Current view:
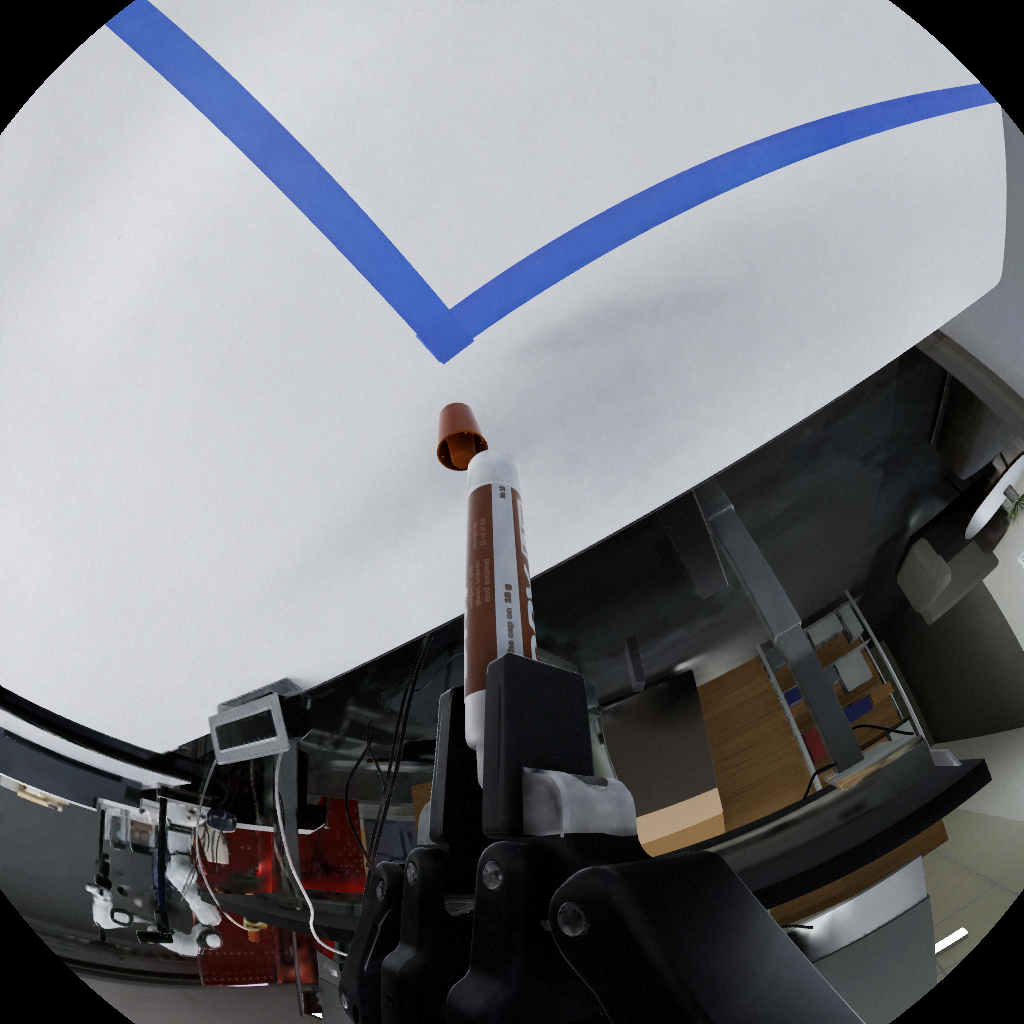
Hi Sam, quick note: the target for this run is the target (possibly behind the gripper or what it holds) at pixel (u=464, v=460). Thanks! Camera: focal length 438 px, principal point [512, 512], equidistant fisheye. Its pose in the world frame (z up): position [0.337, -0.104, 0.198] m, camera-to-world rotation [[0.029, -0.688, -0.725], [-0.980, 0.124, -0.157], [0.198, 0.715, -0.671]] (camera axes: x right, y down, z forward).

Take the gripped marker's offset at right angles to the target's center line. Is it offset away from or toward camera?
Toward
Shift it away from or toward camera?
Away
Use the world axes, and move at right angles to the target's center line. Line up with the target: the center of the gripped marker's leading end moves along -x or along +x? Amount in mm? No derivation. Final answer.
-x, 2.3 mm
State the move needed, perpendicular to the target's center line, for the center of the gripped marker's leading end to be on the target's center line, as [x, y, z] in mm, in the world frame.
[-2.3, 9.2, 0.0]
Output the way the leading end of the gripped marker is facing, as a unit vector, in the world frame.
[-0.02, -0.15, -0.99]
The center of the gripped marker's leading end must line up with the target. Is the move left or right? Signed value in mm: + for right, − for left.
-9.4
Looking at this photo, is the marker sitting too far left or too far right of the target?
It's sitting too far right.
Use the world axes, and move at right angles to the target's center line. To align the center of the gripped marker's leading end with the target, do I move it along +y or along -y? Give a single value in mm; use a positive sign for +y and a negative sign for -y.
9.2
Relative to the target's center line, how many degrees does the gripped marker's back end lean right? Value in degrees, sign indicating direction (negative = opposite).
-8
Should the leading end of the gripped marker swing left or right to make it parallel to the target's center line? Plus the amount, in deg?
Left, 8 deg
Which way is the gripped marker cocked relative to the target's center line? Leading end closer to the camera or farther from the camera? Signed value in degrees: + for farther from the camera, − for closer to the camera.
3
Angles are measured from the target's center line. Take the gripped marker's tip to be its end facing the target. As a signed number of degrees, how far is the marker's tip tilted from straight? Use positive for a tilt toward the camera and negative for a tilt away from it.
-3°
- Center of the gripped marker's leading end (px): [493, 469]
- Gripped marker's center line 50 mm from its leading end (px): [498, 590]
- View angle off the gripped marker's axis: 40 deg
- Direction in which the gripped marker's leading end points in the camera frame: [-0.05, -0.71, 0.70]
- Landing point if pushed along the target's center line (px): [489, 452]
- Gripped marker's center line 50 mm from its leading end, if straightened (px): [525, 590]
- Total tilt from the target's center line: 9 deg
